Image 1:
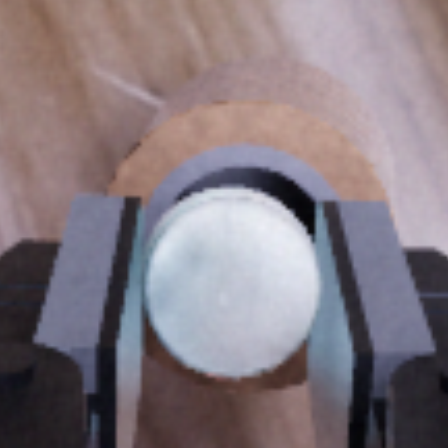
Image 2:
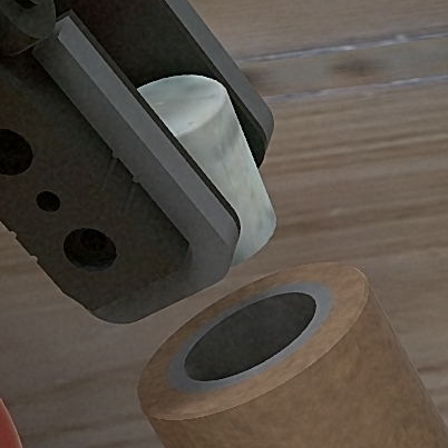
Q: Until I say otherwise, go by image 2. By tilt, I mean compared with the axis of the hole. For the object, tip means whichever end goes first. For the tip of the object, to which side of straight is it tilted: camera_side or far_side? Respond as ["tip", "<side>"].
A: ["tip", "far_side"]
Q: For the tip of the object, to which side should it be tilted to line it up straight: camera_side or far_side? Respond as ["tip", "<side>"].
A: ["tip", "camera_side"]
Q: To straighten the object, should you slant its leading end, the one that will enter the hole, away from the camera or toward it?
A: toward
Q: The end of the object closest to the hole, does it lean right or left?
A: It leans left.
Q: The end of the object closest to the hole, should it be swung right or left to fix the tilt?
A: It should be swung right.
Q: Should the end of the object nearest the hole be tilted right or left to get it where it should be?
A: right
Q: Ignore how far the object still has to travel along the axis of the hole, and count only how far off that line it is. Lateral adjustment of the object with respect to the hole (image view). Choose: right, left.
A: Left
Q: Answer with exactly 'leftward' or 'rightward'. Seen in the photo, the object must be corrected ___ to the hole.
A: leftward
